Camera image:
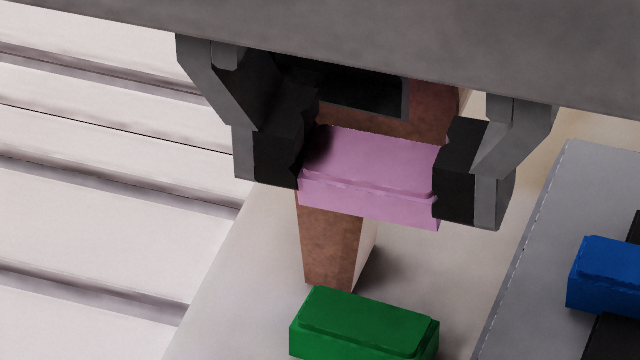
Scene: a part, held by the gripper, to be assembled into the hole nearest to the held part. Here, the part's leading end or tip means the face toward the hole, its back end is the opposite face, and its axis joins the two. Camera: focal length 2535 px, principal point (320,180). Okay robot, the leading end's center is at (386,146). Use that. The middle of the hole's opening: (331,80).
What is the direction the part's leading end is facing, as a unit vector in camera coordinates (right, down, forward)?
[0.29, -0.77, 0.57]

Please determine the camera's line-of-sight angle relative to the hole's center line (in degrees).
42 deg

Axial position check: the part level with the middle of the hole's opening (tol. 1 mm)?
no

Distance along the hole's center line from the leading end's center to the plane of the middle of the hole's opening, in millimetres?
12 mm

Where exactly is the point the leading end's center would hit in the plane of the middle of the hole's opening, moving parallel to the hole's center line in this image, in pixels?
(401,115)

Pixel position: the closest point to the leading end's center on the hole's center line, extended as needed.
(314,111)

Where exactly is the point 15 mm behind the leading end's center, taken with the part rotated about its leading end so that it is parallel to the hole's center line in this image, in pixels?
(365,189)

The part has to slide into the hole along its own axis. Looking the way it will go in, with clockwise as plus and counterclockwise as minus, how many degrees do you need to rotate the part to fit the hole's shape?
+2°

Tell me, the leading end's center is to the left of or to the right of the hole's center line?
right

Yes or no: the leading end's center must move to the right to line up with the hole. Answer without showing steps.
no

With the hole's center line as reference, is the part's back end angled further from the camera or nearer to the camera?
further

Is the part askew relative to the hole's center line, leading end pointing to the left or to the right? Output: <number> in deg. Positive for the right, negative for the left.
-5

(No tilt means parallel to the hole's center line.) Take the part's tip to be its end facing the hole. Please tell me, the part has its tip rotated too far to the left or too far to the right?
Too far to the left.

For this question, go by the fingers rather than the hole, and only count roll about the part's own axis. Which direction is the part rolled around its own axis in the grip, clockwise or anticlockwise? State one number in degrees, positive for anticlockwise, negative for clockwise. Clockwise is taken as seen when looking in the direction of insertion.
1

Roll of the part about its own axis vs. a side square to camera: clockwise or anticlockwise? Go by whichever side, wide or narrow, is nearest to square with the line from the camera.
anticlockwise
